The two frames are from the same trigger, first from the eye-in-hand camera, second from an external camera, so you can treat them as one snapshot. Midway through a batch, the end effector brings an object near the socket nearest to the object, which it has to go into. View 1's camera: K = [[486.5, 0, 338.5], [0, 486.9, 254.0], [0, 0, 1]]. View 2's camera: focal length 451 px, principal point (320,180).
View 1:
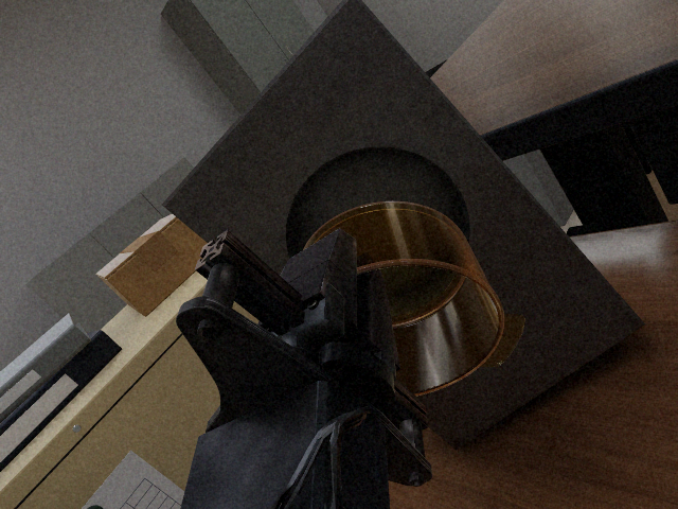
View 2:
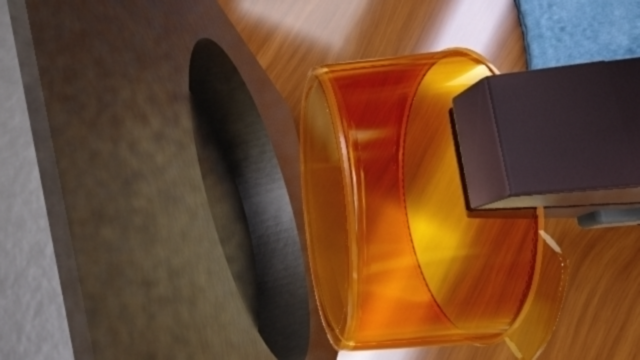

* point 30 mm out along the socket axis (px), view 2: (370,168)
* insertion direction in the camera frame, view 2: [-0.96, 0.28, 0.08]
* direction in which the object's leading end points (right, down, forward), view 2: [-0.98, 0.08, -0.16]
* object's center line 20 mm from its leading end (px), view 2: (385,201)
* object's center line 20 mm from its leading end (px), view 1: (389,302)
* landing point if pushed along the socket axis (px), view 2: (274,219)
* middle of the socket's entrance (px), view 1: (377,238)
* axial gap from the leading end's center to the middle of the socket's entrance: 13 mm
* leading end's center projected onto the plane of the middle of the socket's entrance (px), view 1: (381,258)
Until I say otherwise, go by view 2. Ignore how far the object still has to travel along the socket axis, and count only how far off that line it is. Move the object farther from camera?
No
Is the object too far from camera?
Yes
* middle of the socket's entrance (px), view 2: (262,199)
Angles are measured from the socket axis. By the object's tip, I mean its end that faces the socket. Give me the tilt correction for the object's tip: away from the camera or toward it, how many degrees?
Away from the camera, 14.2°
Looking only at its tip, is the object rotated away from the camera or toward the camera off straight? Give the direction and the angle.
Toward the camera, 14.2°
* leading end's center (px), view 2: (318,207)
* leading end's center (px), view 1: (383,270)
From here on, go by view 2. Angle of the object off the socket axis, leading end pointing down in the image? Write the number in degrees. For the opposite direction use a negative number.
-10.7
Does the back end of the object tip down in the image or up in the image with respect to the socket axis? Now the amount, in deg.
10.7° down
